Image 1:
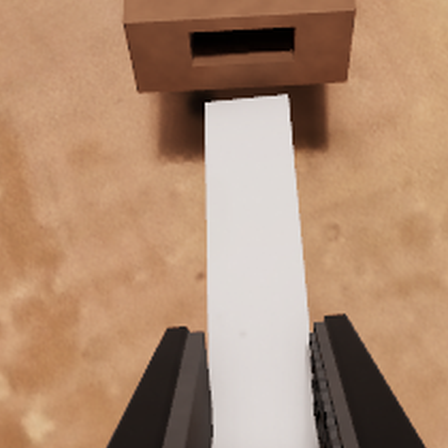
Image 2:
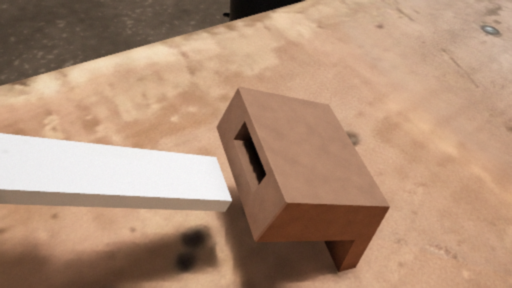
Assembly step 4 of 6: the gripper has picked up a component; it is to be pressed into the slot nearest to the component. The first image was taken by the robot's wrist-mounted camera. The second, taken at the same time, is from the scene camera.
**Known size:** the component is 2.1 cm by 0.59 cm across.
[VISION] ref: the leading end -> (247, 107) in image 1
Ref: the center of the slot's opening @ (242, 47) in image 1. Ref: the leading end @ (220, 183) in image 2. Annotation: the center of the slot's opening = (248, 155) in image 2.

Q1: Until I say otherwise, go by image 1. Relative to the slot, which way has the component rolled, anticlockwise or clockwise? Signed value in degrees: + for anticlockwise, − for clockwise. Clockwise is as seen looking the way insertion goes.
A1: +3
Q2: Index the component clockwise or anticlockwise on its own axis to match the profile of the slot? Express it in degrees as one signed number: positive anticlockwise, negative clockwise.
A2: -3
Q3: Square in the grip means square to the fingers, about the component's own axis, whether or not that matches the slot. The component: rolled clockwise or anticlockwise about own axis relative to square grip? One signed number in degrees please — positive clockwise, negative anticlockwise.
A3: -1
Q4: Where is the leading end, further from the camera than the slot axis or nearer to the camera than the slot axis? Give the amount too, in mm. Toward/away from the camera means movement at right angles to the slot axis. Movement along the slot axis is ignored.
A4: 15 mm further
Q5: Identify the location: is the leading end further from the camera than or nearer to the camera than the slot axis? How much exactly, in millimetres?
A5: 15 mm further
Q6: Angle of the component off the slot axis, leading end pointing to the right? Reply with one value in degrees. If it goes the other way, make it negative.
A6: 0
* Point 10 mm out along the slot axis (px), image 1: (244, 77)
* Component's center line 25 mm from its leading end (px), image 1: (251, 183)
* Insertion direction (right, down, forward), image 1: [-0.03, -0.89, 0.46]
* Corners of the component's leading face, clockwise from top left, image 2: (216, 157), (232, 200), (225, 211), (210, 168)
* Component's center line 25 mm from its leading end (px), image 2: (153, 178)
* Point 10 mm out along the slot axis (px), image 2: (223, 153)
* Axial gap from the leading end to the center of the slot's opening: 4 mm
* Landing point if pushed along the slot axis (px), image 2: (231, 184)
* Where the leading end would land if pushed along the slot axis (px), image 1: (246, 94)
